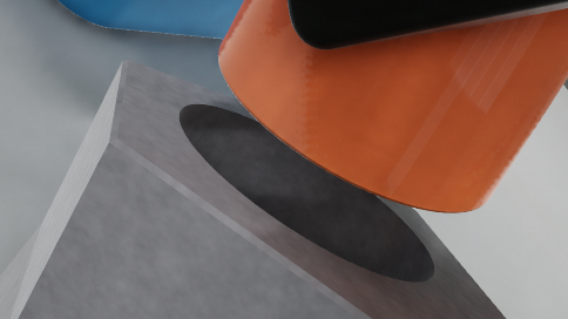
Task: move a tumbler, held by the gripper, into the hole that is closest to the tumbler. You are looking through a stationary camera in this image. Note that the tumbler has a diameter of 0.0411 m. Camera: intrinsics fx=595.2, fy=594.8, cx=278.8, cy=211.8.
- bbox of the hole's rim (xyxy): [179, 104, 434, 282]
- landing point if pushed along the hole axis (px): (311, 185)
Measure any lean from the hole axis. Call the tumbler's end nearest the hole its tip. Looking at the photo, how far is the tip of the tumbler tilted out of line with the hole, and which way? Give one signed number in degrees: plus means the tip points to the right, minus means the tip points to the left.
3°
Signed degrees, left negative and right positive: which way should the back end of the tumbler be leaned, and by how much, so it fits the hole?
+3°
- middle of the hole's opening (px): (311, 185)
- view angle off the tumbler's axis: 70 degrees
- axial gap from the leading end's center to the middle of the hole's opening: 12.1 mm
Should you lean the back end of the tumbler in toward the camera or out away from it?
away
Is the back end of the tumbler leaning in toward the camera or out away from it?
toward
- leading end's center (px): (358, 113)
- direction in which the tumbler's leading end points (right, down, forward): [-0.41, 0.74, 0.53]
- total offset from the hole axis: 0.1 mm
